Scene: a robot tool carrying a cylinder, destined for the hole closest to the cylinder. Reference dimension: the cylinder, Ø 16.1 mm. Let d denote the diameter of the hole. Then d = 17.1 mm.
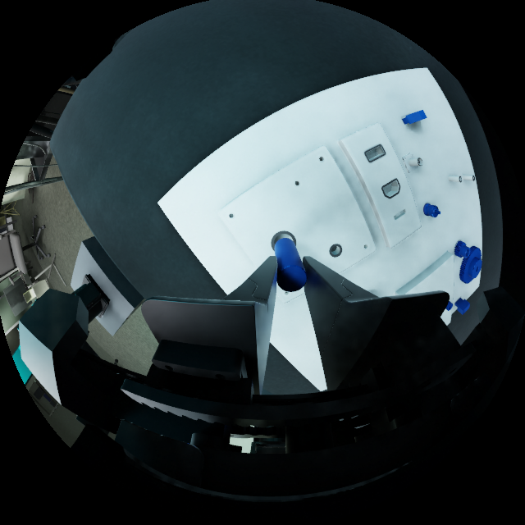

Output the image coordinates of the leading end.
(285, 247)
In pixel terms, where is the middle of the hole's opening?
(283, 243)
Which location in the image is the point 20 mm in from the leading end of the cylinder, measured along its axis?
(287, 257)
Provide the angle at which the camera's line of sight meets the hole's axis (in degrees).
17
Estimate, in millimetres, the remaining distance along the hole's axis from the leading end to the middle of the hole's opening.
Hard to tell at this size: roughly 15 to 32 mm. A closer look would settle it.
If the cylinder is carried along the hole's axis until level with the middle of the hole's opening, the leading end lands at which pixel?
(283, 240)
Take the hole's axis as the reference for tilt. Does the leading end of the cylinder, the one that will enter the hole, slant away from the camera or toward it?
toward
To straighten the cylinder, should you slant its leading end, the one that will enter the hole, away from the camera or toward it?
away
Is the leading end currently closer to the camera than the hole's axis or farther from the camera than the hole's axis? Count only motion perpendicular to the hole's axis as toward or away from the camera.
closer
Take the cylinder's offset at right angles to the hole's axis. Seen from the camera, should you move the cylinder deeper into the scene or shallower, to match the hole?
Deeper
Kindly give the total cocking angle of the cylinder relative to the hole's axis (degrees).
2
